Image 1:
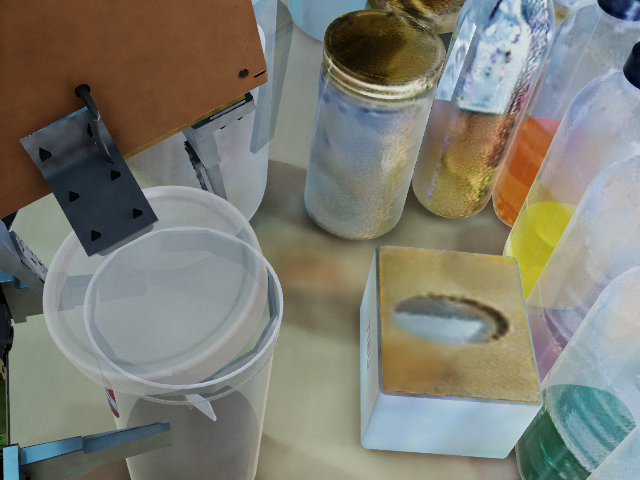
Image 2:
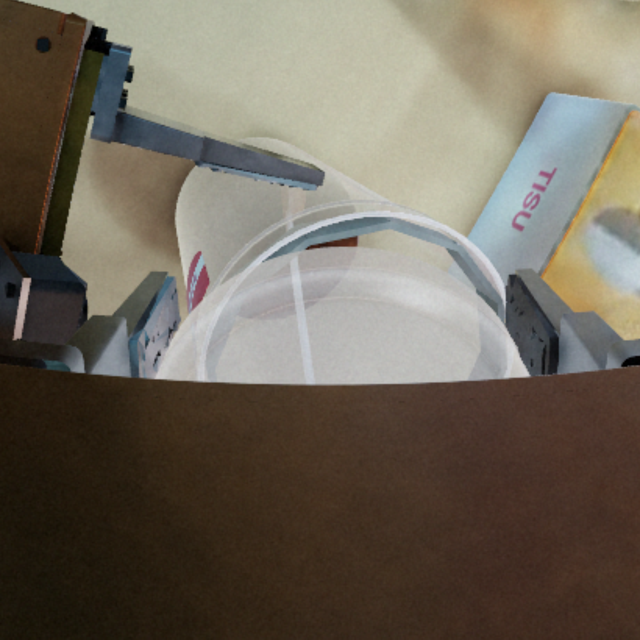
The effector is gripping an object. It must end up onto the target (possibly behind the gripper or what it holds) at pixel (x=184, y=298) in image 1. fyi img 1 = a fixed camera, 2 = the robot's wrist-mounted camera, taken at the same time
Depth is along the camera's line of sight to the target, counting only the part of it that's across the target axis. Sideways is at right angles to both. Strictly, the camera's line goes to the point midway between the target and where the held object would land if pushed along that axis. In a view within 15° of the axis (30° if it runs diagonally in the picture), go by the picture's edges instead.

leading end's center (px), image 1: (162, 292)
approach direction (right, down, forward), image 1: [-0.10, 0.64, 0.76]
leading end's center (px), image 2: (341, 420)
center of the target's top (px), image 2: (367, 373)
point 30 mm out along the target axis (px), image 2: (403, 422)
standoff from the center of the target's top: 17.6 mm
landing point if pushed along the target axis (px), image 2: (325, 391)
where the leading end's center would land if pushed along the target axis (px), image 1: (164, 314)
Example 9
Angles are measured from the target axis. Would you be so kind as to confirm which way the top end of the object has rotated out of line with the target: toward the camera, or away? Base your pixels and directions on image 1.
Toward
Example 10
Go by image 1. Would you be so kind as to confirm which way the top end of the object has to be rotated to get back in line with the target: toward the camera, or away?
Away
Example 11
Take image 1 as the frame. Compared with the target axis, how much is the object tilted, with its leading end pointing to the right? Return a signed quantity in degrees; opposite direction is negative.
+13
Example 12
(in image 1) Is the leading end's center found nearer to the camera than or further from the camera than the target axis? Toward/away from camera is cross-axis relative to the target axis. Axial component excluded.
nearer
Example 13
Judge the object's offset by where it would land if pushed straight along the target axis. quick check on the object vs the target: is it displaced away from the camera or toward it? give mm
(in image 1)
toward the camera, 8.2 mm
